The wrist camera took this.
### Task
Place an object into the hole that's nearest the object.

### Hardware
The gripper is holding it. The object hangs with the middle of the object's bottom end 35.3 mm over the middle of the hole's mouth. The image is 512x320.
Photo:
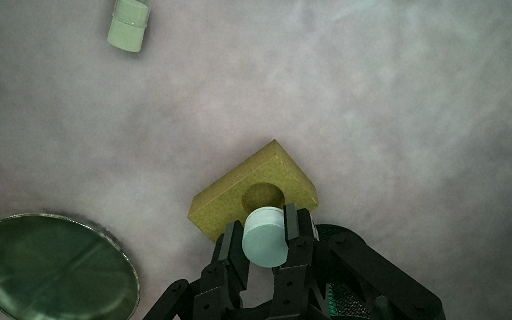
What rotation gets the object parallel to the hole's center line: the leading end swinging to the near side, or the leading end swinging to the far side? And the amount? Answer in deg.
Near side, 7°

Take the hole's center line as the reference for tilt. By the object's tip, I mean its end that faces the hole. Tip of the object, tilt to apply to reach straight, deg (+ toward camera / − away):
7°

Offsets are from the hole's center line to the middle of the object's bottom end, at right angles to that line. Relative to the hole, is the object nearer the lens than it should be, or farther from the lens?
Nearer

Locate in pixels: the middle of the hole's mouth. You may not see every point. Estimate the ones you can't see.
x=263, y=201

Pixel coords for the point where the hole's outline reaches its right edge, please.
x=285, y=201

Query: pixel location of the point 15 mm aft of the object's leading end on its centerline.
x=268, y=242

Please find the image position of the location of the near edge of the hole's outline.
x=263, y=182

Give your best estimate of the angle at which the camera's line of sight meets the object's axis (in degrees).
30°

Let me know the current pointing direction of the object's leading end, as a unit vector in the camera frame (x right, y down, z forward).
[0.07, -0.33, 0.94]

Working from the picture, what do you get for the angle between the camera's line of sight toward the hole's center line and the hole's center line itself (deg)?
33°

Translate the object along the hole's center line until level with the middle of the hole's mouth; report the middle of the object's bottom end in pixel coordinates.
x=268, y=197
